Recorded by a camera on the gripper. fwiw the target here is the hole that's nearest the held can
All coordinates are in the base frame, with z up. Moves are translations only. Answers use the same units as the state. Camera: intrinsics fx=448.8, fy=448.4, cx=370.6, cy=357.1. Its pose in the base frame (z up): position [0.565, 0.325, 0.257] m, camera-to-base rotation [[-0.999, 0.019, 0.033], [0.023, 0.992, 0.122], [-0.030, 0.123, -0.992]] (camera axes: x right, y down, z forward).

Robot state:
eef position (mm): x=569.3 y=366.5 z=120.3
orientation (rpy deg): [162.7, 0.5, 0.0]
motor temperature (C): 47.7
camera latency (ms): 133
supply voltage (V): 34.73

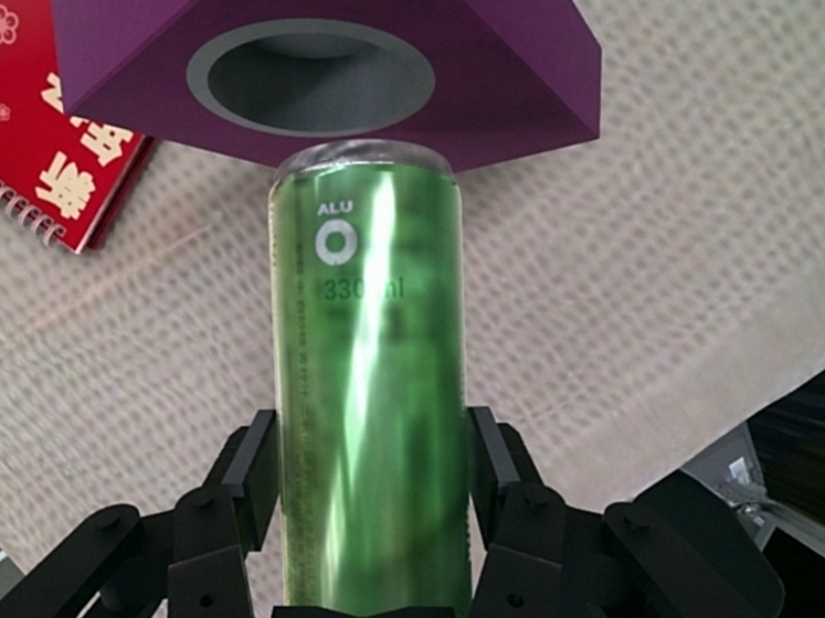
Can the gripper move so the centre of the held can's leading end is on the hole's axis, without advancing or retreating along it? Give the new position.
x=582.4 y=366.7 z=121.2
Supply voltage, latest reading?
34.73 V
